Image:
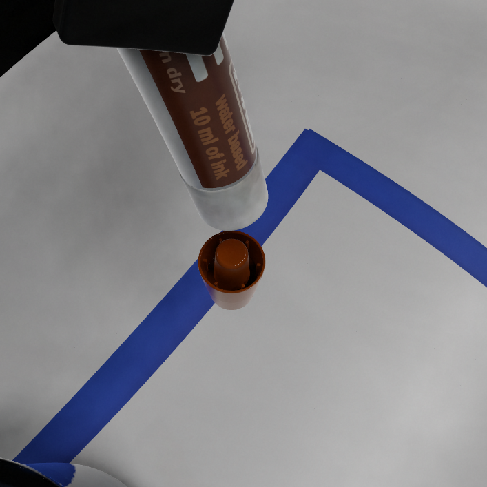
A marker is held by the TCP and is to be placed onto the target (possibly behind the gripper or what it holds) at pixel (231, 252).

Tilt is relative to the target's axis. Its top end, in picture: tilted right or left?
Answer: left

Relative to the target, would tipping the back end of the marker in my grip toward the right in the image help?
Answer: Yes

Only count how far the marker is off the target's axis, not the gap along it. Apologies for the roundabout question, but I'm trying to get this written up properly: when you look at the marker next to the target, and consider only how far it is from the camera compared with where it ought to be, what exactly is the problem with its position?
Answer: It's too far from the camera

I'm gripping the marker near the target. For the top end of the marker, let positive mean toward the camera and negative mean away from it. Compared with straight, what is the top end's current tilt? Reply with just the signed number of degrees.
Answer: -4
